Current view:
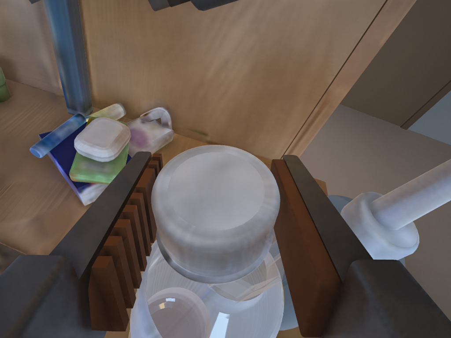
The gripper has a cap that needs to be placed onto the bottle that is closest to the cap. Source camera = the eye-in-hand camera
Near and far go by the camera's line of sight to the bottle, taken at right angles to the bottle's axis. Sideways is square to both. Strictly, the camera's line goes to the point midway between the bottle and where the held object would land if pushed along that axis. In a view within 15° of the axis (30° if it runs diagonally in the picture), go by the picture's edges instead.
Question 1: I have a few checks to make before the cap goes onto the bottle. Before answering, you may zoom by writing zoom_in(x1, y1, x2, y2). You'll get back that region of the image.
zoom_in(90, 60, 360, 330)
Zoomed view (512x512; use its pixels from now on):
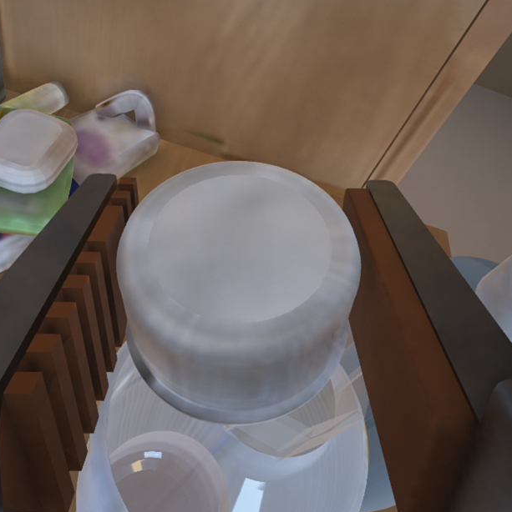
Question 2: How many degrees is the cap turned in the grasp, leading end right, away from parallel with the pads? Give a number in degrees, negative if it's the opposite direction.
-1
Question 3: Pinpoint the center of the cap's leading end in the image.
x=237, y=312
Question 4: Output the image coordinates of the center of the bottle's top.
x=304, y=351
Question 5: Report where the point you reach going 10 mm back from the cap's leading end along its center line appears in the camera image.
x=239, y=273
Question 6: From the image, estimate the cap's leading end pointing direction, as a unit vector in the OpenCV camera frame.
[-0.05, 0.65, 0.76]
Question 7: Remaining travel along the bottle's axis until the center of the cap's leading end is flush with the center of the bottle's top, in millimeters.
6.1 mm
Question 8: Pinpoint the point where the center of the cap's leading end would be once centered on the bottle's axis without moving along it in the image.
x=319, y=335
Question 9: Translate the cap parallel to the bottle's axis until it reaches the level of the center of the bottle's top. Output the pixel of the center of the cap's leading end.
x=227, y=330
